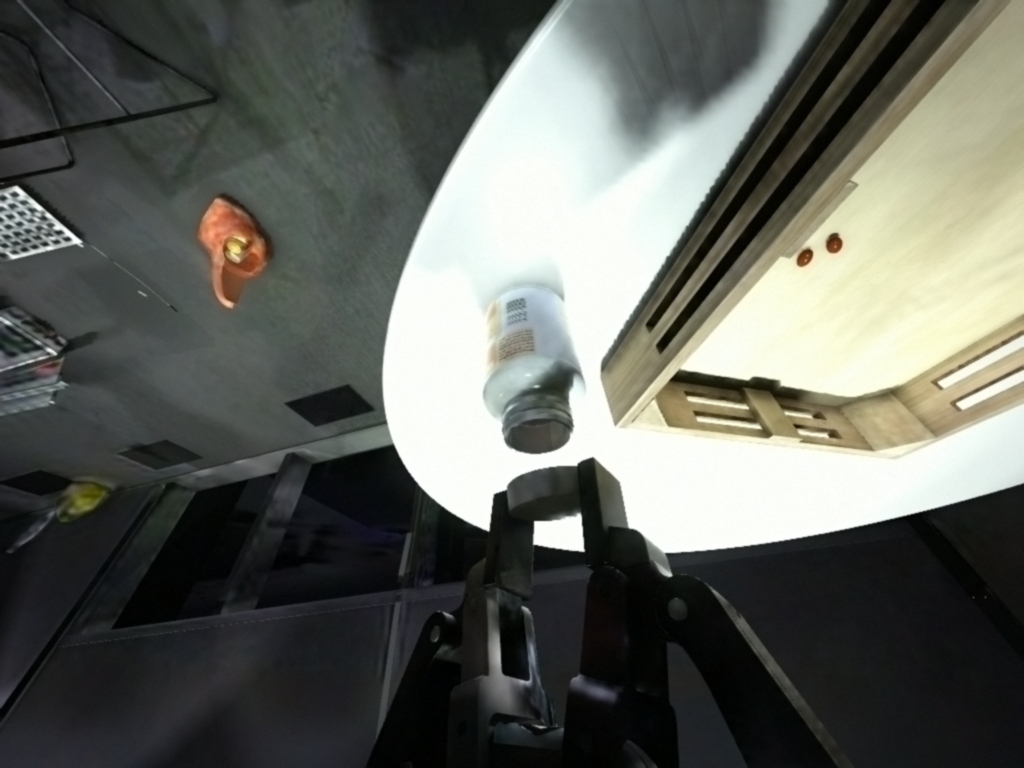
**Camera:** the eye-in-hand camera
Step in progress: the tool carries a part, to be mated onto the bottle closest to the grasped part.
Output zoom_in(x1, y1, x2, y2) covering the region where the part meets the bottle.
zoom_in(460, 340, 640, 520)
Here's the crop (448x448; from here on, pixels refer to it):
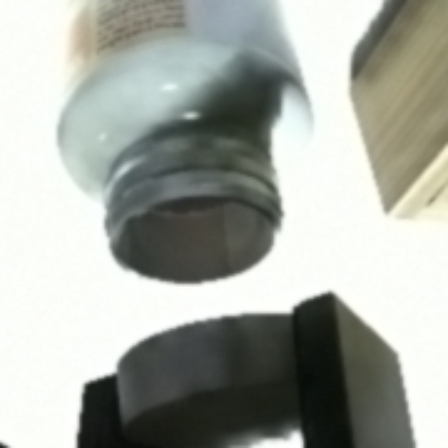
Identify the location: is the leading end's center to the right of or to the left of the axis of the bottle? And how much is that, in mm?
right, 4 mm
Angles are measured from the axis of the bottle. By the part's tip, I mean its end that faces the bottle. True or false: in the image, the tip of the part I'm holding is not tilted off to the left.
False
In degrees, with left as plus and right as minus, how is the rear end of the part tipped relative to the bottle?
-2°
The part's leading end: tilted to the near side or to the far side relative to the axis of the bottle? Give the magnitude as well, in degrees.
near side, 6°
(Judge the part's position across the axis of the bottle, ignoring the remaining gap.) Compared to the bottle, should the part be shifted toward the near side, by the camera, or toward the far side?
Toward the far side, 7 mm.
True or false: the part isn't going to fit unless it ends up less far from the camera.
False
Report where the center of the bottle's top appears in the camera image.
(196, 244)
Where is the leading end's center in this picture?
(232, 356)
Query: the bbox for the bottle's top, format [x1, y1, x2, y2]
[110, 194, 283, 287]
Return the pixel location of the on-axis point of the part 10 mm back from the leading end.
(242, 416)
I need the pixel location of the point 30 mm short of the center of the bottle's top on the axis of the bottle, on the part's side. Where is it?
(211, 392)
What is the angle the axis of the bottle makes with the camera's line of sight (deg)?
59°
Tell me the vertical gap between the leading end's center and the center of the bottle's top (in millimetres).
27 mm
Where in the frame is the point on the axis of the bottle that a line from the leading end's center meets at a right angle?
(210, 374)
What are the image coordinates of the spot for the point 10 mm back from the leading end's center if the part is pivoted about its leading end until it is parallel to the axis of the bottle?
(240, 414)
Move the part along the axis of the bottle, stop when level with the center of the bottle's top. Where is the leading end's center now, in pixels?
(216, 224)
